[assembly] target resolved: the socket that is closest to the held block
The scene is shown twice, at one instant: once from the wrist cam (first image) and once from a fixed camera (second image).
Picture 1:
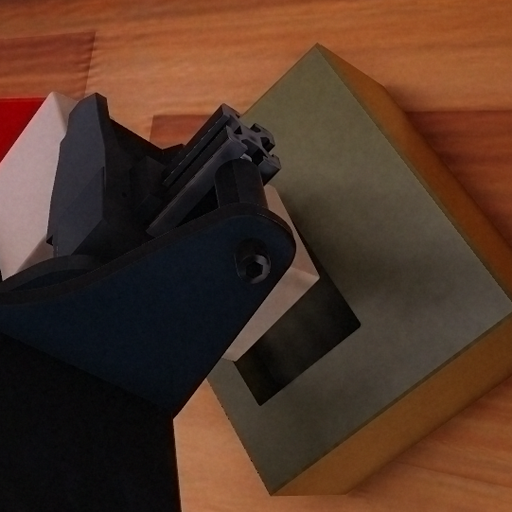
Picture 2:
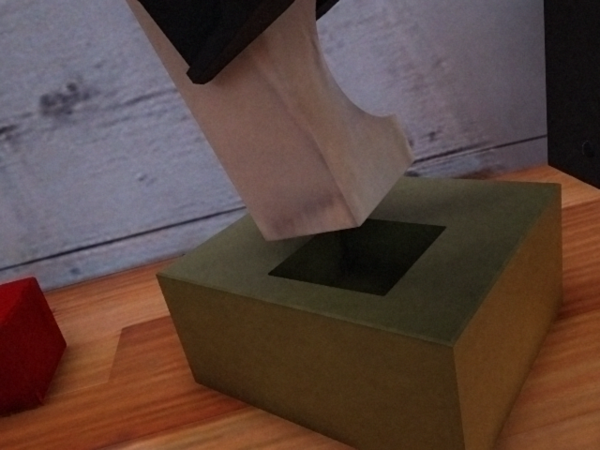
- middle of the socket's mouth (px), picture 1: (275, 313)
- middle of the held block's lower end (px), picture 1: (255, 274)
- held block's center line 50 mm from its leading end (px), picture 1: (77, 213)
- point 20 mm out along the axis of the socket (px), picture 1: (227, 302)
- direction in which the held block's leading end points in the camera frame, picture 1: [0.79, 0.27, 0.55]
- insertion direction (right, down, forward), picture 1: [0.63, 0.18, 0.76]
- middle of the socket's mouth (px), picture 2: (357, 250)
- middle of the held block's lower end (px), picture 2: (341, 201)
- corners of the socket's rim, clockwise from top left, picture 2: (266, 274), (339, 215), (447, 226), (382, 298)
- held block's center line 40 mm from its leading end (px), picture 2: (261, 49)
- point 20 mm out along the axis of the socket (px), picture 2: (343, 172)
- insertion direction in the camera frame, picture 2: [0.21, 0.89, 0.40]
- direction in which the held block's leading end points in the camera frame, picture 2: [0.47, 0.82, 0.33]
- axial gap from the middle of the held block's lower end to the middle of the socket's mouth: 10.1 mm
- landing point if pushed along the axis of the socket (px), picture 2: (348, 238)
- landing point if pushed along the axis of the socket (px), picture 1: (278, 281)
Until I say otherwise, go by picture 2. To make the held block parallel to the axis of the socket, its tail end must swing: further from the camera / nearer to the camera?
nearer
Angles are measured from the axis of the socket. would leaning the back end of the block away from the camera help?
no
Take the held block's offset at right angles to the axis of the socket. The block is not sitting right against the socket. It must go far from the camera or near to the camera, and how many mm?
Near to the camera, by 7.5 mm.
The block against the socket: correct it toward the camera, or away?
toward the camera
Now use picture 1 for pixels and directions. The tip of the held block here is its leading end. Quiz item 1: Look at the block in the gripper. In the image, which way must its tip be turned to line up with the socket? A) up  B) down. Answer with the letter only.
A
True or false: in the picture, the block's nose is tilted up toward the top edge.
False
